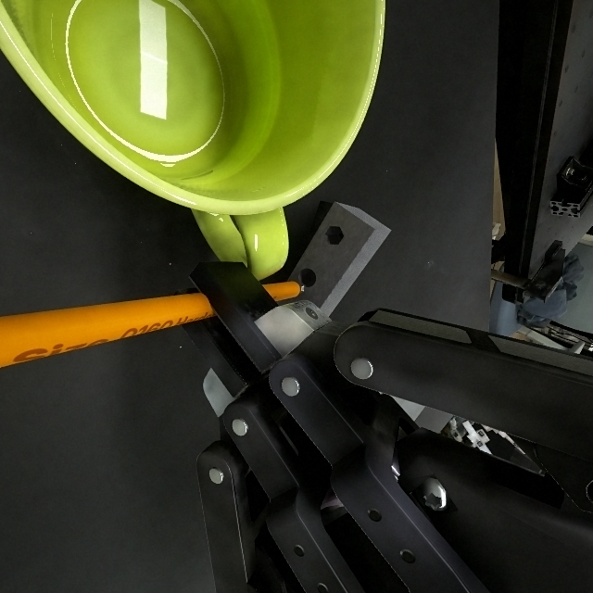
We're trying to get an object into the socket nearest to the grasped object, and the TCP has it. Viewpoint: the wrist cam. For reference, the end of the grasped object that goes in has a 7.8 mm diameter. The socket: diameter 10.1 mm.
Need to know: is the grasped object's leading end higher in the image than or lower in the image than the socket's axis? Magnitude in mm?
Lower, 3.8 mm
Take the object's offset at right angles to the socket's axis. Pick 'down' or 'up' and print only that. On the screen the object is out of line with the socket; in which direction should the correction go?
up
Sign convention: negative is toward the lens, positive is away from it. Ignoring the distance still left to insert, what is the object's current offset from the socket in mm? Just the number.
3.5
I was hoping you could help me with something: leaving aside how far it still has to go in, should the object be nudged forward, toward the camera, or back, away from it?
forward
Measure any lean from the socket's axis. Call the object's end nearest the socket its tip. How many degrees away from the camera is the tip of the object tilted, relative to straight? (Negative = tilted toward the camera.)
3.5°
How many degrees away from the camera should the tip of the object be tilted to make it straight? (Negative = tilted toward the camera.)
-3.5°
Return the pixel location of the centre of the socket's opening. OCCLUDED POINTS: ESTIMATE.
(307, 277)
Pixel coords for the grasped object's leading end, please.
(302, 287)
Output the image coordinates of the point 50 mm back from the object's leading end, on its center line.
(246, 297)
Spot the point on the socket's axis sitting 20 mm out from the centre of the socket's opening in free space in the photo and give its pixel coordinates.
(289, 283)
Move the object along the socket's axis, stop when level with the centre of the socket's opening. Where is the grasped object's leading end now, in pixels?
(304, 286)
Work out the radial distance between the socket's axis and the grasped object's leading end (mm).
5.2 mm
